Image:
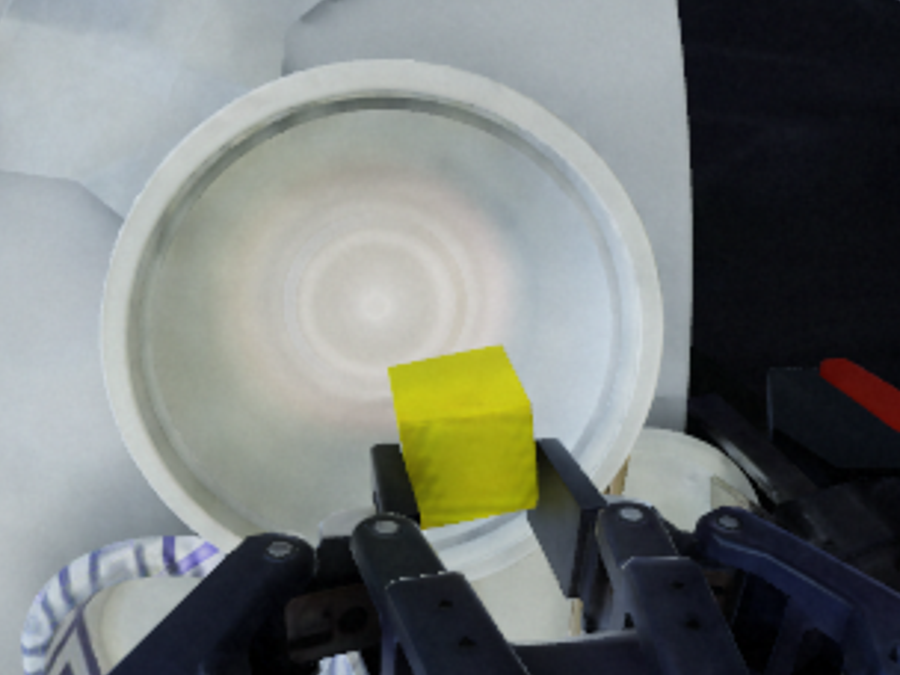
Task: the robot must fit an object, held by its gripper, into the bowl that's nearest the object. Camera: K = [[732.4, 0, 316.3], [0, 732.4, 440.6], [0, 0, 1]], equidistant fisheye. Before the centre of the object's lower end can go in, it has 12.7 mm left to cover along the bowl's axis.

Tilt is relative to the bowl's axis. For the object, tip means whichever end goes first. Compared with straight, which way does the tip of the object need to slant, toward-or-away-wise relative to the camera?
Away from the camera
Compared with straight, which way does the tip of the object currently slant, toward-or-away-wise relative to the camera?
Toward the camera
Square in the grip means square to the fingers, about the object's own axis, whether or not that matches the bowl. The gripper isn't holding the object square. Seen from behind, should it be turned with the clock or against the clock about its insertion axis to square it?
It should be turned with the clock.
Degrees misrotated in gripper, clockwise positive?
-11.5°
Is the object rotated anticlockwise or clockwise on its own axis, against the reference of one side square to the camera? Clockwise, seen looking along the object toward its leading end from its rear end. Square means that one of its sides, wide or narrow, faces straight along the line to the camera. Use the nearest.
Clockwise
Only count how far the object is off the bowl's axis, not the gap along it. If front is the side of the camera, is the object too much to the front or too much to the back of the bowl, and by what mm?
Too much to the back, 12 mm.
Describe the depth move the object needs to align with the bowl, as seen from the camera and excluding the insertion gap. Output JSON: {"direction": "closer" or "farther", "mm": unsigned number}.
{"direction": "closer", "mm": 12}
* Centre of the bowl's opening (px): (390, 359)
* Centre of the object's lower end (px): (452, 404)
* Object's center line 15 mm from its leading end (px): (462, 436)
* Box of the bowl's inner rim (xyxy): [129, 92, 636, 572]
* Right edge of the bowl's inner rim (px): (634, 283)
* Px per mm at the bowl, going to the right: 3.8
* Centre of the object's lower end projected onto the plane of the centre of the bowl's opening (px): (445, 385)
